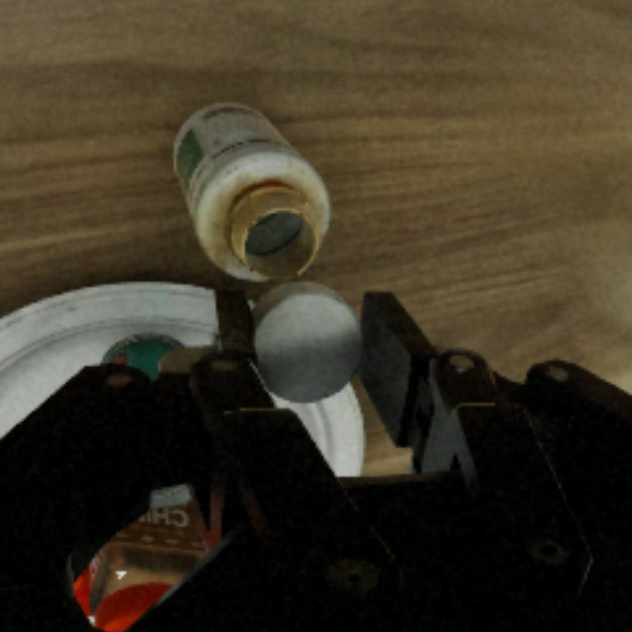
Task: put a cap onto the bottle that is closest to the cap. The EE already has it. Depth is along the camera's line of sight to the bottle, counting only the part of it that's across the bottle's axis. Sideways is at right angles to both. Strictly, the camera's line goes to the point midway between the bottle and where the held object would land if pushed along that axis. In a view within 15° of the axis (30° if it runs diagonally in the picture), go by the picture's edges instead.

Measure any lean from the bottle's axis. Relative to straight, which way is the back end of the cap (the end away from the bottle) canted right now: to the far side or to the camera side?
Camera side
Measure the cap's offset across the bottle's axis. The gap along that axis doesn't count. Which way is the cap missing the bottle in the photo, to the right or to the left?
It's missing it to the left.
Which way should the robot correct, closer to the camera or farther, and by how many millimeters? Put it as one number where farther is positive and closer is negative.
-8.1 mm
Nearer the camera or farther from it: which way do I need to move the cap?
Nearer the camera.
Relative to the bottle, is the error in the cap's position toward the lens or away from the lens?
Away from the lens
